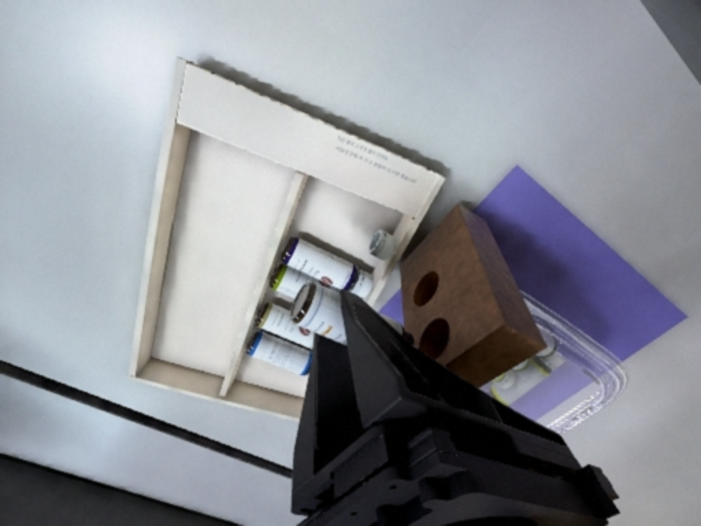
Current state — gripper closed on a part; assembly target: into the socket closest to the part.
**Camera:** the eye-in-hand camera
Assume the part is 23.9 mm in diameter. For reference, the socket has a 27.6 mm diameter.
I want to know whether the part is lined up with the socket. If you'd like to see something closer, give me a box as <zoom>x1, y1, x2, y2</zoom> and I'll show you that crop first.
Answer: <zoom>290, 240, 550, 500</zoom>
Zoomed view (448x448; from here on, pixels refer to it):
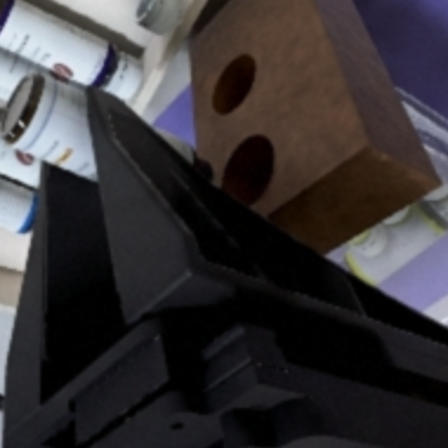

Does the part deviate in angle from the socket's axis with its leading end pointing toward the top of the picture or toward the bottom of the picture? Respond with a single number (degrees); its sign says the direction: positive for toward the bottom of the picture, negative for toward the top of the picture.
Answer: -1

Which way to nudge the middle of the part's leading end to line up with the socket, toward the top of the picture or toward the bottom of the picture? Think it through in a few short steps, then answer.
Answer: Leading end at [196, 184], socket at [246, 171]
Gap along the axis ≈ 14.2 mm
Pushed straight in, it lands at [229, 199]
Its miss has a component of 33.4 px toward the bottom of the picture
Scale that way ≈ 2.89 px/mm
Offset = 33.4 / 2.89 = 11.6 mm
Answer: Up

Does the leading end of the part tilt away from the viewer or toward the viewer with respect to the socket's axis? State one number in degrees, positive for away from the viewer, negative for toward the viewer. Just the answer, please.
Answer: +5

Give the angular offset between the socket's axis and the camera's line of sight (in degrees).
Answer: 56°

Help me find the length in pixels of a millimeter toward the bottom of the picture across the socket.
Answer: 2.9

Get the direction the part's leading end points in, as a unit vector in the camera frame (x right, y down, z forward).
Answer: [0.83, 0.43, 0.34]

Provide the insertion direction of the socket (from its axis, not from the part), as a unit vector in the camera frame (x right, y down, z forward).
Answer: [0.86, 0.45, 0.26]

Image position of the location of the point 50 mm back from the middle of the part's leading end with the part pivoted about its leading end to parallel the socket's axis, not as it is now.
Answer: [69, 125]
